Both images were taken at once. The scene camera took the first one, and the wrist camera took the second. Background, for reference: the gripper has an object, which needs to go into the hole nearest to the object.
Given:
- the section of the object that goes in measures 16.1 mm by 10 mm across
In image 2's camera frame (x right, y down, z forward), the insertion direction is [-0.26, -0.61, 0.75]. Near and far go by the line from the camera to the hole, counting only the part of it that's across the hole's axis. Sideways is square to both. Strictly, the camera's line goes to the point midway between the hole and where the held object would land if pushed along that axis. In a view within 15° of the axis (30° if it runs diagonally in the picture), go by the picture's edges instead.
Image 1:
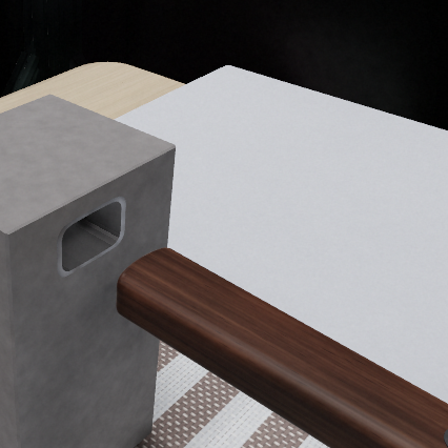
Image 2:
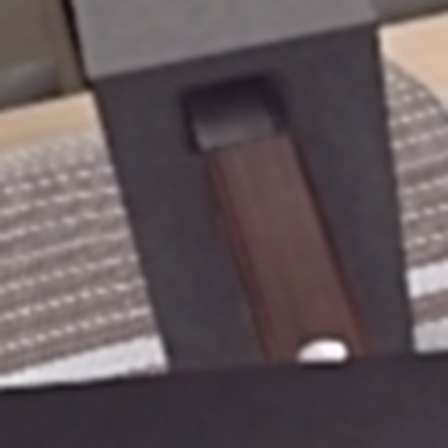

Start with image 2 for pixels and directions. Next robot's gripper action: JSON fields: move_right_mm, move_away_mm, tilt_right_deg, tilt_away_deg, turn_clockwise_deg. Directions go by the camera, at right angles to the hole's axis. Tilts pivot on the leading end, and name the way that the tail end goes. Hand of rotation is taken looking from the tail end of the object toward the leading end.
{"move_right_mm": 0.0, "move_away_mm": -4.1, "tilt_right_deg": 1, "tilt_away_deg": -1, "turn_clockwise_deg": 1}
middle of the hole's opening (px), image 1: (92, 235)
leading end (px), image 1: (136, 275)
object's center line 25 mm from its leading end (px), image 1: (242, 339)
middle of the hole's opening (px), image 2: (234, 112)
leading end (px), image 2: (253, 164)
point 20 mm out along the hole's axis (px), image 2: (254, 167)
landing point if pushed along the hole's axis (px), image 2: (242, 133)
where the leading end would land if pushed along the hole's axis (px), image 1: (94, 251)
